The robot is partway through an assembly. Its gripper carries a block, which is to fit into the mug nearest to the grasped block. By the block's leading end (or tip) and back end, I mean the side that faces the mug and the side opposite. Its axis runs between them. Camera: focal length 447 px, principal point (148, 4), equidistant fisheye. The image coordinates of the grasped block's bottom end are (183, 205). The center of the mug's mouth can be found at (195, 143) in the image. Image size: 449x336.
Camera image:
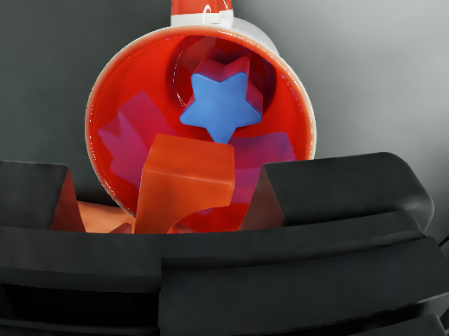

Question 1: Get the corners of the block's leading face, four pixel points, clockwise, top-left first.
(156, 131), (234, 143), (207, 266), (138, 254)
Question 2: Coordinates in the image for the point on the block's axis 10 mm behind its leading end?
(181, 218)
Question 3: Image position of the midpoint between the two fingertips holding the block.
(149, 232)
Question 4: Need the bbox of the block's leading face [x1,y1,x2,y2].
[138, 131, 234, 266]
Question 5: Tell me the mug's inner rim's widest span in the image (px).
217
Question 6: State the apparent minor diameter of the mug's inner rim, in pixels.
198
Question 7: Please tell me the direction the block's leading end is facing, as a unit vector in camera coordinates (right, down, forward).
[0.17, -0.11, 0.98]
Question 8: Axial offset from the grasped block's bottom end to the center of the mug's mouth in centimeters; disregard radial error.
0.2 cm
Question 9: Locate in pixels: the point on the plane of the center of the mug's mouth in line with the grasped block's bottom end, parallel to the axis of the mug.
(184, 202)
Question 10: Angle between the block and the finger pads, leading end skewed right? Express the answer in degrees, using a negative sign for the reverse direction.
+10
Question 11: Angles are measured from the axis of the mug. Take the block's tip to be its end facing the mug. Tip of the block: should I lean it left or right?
Right.
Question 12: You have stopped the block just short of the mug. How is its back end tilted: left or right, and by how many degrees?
Right, 5°
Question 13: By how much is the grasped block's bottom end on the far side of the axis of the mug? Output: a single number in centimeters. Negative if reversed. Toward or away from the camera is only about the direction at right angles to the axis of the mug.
+2.7
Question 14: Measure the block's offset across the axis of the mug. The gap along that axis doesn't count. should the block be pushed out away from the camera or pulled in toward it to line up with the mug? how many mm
pulled in toward the camera, 27 mm
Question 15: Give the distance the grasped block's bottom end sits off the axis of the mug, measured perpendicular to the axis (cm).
2.7
